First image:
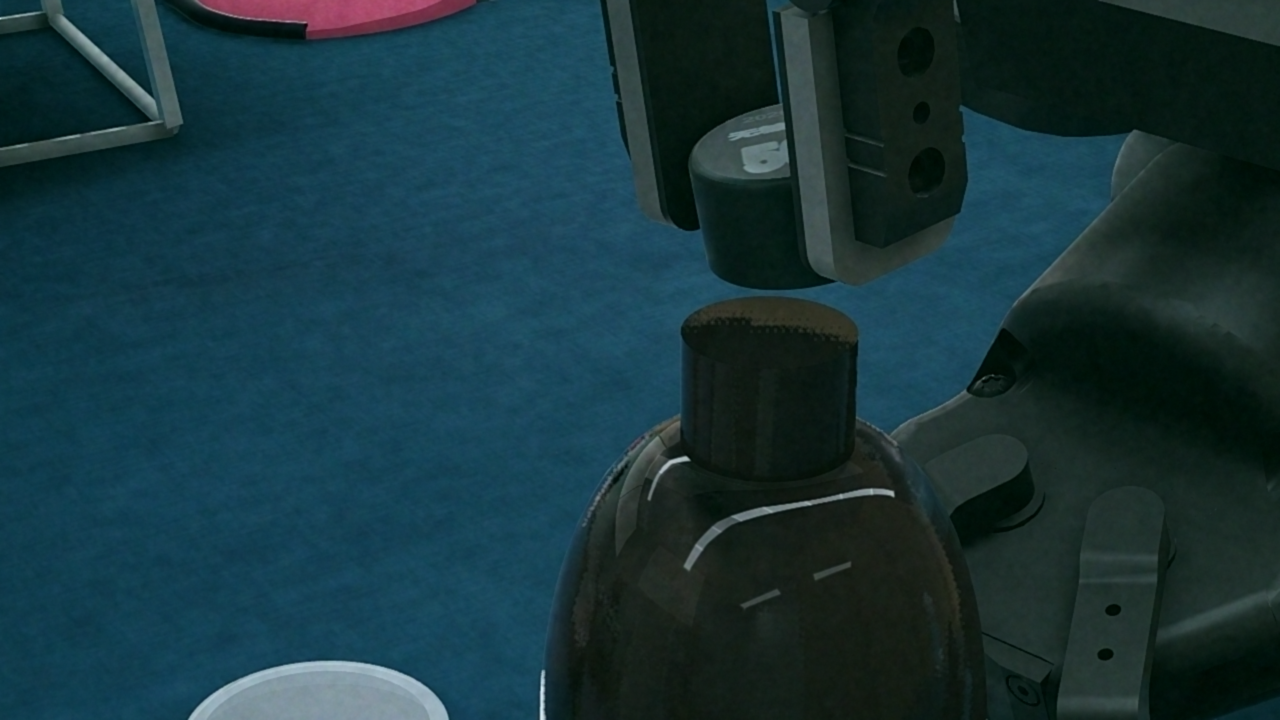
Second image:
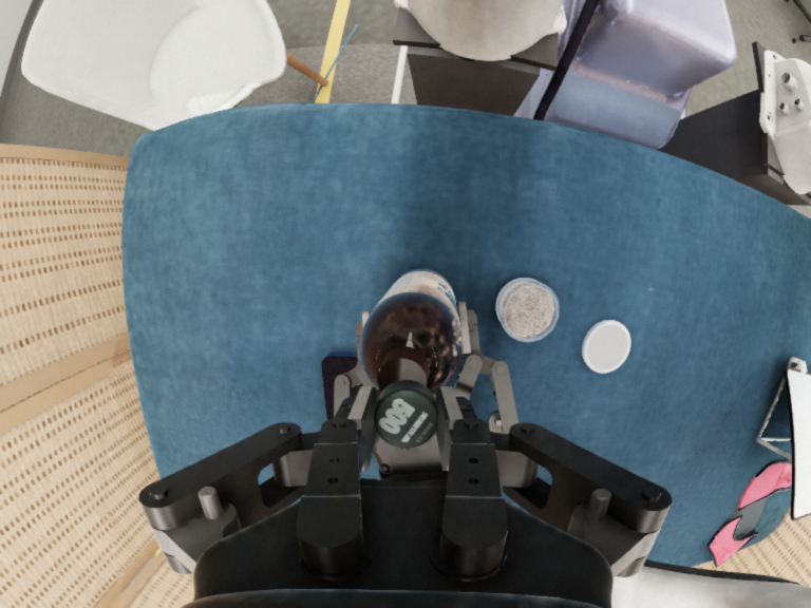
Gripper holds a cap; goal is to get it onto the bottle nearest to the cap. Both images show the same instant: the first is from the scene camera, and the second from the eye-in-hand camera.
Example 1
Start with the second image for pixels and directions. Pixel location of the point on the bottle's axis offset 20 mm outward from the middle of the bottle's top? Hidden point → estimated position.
(396, 400)
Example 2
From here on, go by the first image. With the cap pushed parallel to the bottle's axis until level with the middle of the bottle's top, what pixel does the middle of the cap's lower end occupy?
(807, 304)
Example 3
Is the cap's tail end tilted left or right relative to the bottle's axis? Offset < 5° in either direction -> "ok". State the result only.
Left
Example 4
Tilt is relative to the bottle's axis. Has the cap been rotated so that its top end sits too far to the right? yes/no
no
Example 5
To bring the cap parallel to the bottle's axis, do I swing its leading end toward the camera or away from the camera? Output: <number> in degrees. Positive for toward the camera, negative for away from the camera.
2
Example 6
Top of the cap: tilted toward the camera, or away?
Toward
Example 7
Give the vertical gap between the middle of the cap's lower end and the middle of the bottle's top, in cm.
0.91 cm
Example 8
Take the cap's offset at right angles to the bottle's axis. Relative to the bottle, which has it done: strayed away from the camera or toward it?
away
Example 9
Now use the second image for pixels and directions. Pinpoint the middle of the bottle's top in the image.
(401, 381)
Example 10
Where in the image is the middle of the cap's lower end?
(406, 408)
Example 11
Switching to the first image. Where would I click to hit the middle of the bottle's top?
(769, 330)
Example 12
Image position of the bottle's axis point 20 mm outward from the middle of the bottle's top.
(771, 192)
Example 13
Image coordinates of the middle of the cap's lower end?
(808, 243)
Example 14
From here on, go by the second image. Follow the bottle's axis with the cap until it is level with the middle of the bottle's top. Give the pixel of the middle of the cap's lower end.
(408, 399)
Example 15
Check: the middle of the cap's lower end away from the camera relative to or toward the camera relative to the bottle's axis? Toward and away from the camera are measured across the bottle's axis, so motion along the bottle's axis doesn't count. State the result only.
Away
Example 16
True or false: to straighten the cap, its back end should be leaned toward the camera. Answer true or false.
false
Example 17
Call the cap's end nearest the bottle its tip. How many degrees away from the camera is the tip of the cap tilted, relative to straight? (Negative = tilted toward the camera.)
10°
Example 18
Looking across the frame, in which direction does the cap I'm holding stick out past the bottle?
To the right.
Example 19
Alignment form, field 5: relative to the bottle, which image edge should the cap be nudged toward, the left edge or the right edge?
Left edge
